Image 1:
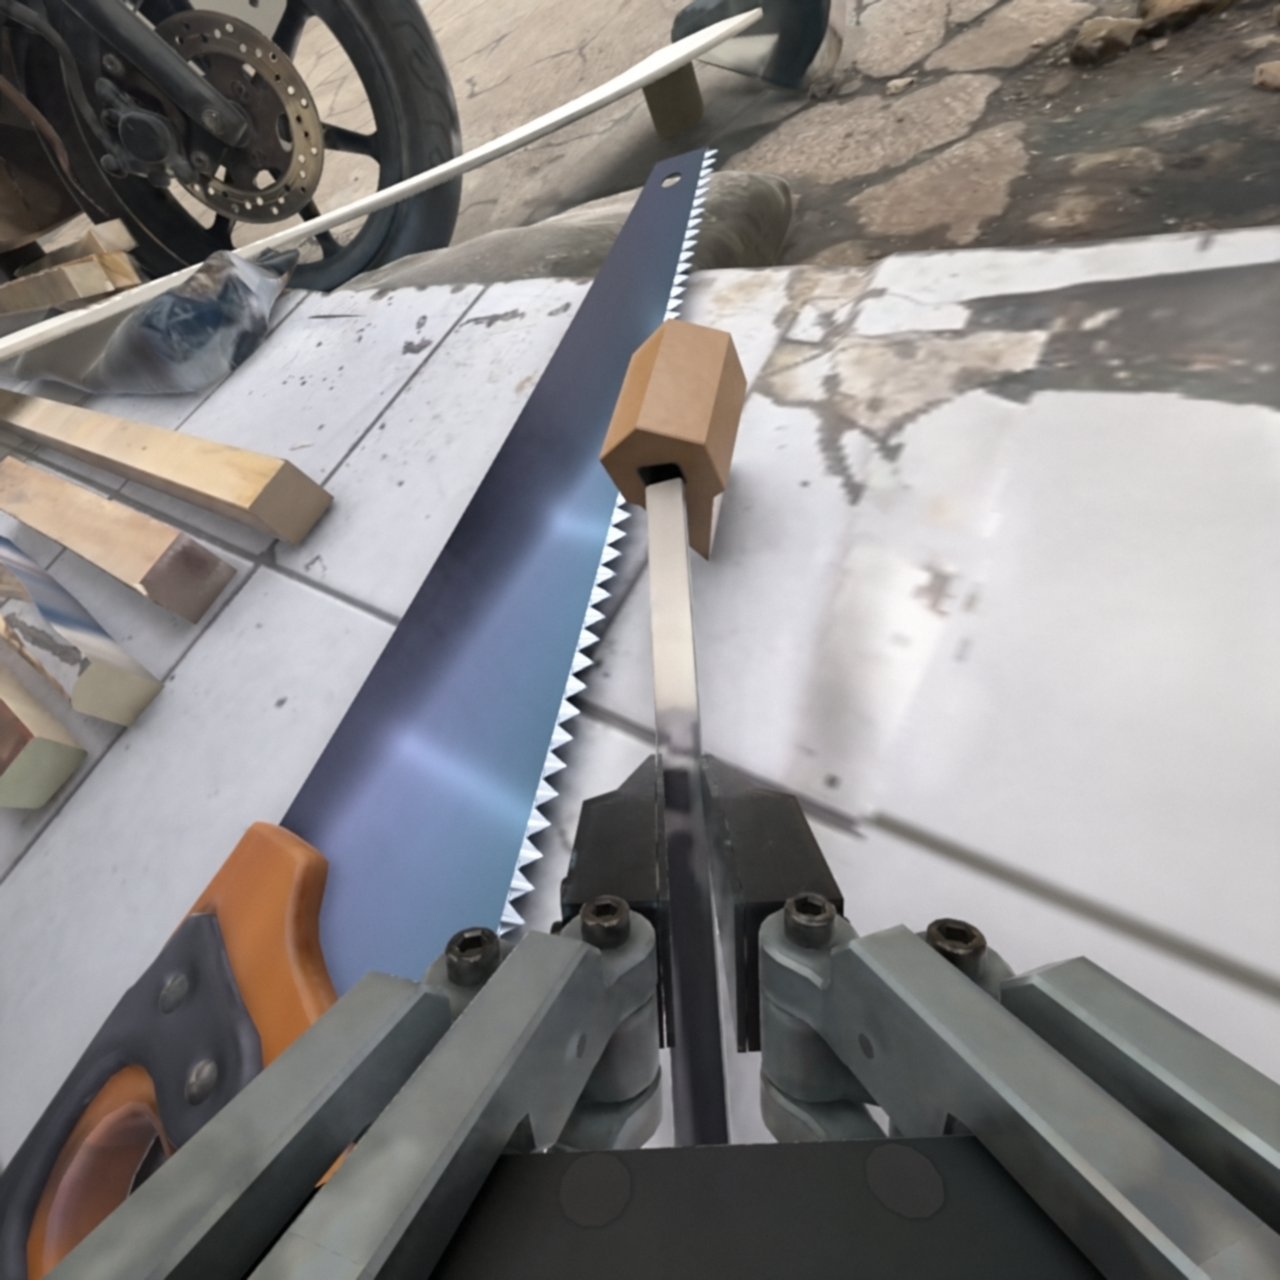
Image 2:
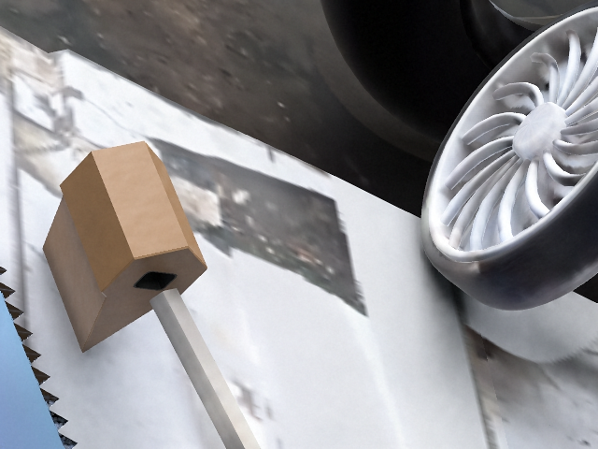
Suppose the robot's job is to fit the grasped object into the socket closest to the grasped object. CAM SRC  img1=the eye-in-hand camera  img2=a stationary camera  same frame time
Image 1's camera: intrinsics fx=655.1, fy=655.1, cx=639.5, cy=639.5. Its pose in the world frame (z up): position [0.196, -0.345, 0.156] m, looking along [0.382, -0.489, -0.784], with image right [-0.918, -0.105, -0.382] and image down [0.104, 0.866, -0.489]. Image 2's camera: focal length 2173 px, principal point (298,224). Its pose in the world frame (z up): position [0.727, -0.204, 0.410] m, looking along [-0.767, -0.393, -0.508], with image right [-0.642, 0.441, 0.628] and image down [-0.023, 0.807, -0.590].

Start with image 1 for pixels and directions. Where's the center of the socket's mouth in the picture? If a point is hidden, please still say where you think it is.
(661,475)

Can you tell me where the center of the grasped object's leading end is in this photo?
(665,488)

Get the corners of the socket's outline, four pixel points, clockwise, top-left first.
(636,468), (676,462), (687,483), (648,488)

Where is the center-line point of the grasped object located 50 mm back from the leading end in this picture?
(675,661)

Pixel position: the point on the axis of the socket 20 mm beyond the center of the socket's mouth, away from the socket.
(645,537)

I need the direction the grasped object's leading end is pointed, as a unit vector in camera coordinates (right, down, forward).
[-0.03, -0.88, 0.47]

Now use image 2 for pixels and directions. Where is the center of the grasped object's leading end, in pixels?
(162,293)

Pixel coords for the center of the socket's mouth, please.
(155,280)

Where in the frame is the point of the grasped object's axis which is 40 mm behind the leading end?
(222,408)

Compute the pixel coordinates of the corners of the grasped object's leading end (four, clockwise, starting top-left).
(146,298), (161,288), (178,287), (163,298)

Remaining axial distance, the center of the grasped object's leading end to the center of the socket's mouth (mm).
4.0 mm

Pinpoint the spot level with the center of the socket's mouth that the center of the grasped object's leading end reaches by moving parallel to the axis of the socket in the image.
(157,282)

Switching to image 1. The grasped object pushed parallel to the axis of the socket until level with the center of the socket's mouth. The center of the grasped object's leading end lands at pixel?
(668,476)

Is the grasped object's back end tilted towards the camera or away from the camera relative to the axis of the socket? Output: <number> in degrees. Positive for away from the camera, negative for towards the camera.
-3.4

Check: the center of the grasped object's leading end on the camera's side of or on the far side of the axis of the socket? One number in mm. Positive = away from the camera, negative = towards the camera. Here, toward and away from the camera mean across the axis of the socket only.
-0.3

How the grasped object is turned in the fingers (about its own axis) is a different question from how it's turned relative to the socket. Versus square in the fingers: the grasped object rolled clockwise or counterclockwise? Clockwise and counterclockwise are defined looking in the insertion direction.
counterclockwise

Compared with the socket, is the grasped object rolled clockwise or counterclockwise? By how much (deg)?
clockwise, 11.1°

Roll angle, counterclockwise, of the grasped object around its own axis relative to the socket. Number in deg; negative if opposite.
-11.1

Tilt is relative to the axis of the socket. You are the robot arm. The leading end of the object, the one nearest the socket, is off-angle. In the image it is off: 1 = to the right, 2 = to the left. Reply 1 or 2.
2
